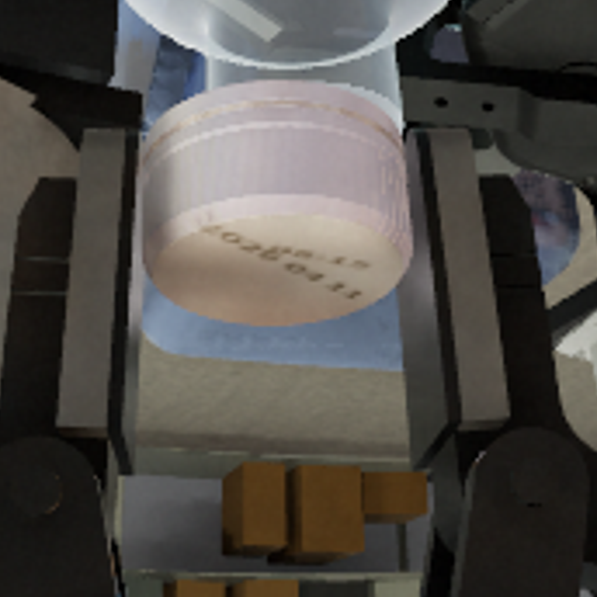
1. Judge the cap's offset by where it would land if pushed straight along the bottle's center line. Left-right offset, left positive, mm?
4.3 mm
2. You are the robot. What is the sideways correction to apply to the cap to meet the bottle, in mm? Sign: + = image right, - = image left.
+4.3 mm
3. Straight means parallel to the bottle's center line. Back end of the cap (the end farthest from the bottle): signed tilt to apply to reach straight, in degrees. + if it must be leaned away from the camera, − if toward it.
4°
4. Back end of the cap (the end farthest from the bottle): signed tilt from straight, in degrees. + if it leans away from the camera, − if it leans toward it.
-4°
